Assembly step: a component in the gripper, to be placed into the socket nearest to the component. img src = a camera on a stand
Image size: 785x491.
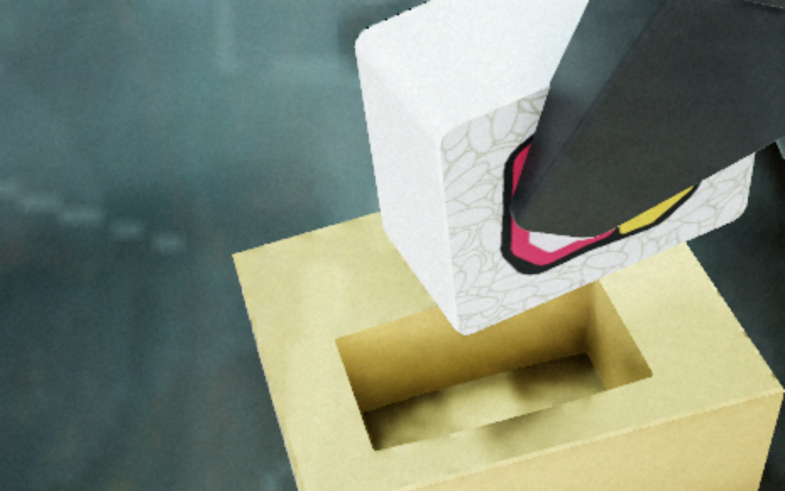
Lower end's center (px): (556, 227)
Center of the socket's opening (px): (485, 356)
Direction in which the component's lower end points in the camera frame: [0.27, 0.60, 0.75]
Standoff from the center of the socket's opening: 21.2 mm
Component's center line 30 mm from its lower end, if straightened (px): (562, 15)
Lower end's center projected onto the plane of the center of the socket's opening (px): (553, 340)
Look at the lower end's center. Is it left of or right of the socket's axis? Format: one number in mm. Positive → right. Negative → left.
8.7
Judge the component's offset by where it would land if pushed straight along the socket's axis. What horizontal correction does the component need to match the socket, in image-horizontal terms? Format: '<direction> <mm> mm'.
left 8.7 mm
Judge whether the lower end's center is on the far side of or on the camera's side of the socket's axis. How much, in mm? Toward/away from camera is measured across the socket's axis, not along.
Far side, 2.6 mm
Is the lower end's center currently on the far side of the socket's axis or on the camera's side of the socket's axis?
Far side
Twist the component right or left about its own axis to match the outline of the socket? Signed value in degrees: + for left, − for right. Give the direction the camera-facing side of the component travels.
9
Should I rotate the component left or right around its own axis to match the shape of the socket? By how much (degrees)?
Left, 9°
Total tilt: 1°
